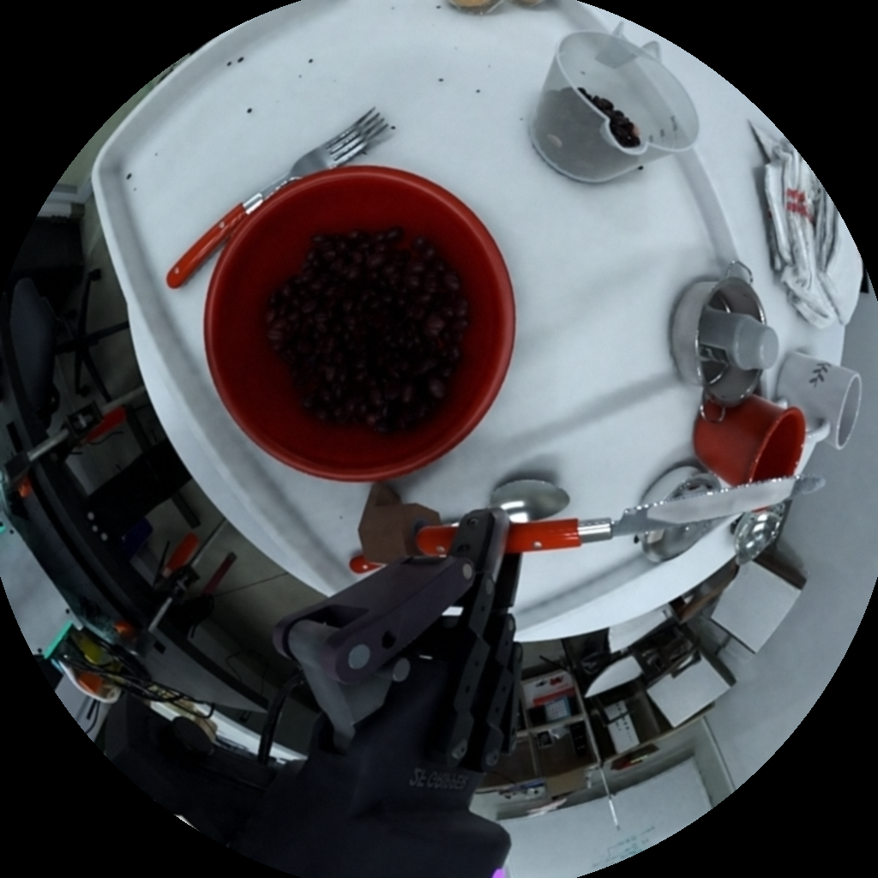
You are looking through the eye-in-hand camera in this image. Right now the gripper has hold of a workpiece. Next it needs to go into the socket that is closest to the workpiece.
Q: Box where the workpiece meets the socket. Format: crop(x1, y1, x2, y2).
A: crop(370, 400, 550, 580)
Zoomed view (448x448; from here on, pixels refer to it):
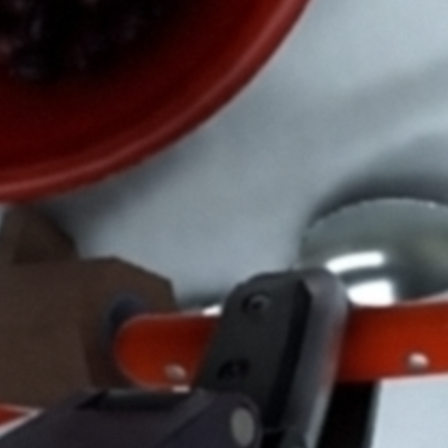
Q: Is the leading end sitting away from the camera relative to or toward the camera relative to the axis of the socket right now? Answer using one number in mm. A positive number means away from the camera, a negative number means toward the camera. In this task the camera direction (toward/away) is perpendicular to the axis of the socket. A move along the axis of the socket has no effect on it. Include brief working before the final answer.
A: Leading end at (121, 352), socket at (137, 342)
Gap along the axis ≈ 2.6 mm
Pushed straight in, it lands at (112, 352)
Its miss has a component of 24.7 px toward the camera
Scale that way ≈ 2.84 px/mm
Offset = 24.7 / 2.84 = 8.7 mm
So: -8.7
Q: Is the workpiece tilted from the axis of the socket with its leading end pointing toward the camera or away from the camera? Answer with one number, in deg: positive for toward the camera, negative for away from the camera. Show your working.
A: Leading end at (121, 352)
50 mm back along its center line: (334, 345)
If it were straight, that would be at (326, 346)
The difference has a component of 8.7 px away from the camera
At about 2.29 px/mm, that's 8.7 / 2.29 = 3.8 mm
Its tail end leans asin(3.8 / 50) = 4° that way, so its leading end points toward the camera
So: +4
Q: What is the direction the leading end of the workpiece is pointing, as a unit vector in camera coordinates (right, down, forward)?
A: [-0.84, 0.18, 0.51]
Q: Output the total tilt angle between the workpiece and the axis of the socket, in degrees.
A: 4°
